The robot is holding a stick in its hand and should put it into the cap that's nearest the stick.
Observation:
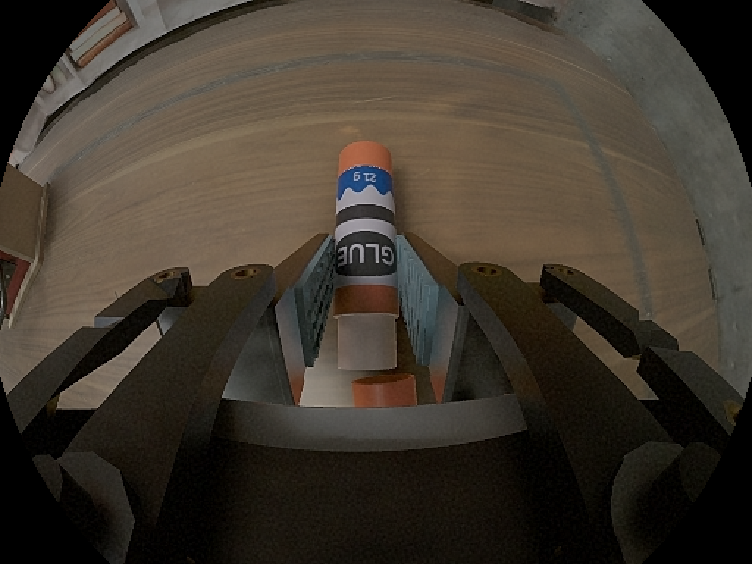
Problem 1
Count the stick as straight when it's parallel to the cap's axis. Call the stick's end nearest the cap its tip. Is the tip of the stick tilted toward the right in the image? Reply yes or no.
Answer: no
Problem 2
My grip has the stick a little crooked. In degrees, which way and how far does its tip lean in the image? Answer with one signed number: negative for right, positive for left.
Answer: 5°
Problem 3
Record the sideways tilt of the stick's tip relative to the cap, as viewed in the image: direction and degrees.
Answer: Left, 5°
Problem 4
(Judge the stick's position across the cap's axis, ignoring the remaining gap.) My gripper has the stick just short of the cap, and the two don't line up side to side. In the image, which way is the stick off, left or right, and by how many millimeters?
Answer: Left, 5.8 mm
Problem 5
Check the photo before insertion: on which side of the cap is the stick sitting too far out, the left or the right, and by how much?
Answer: The left, 5.8 mm
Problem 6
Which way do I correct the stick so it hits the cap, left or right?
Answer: right
